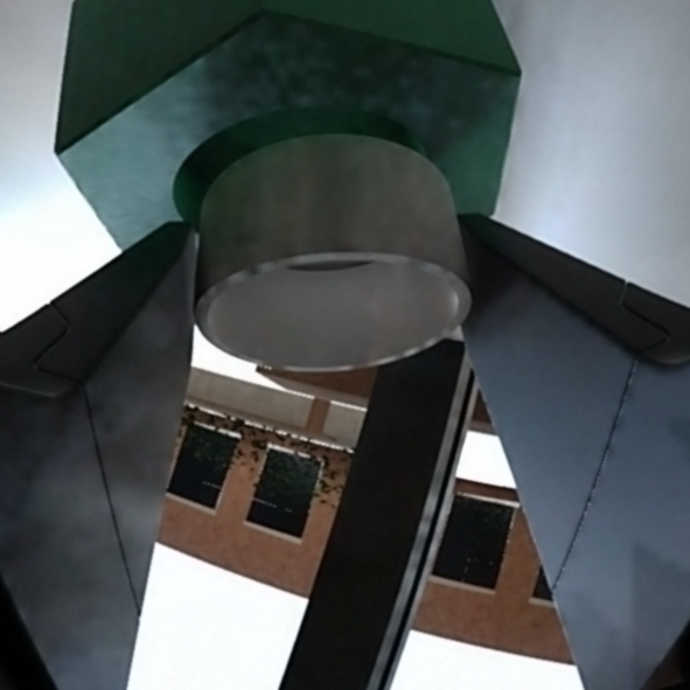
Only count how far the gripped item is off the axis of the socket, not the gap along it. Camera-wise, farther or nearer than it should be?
Nearer
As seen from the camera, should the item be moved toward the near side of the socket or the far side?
far
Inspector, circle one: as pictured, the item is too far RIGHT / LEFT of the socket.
Right
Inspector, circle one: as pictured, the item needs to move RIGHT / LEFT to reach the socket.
Left
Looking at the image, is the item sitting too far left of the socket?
No
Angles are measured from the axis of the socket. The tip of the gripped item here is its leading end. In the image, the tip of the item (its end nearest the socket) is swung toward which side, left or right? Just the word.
right
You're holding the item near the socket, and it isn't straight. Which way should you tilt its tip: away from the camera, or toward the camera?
toward
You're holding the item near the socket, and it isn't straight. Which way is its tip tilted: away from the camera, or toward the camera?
away
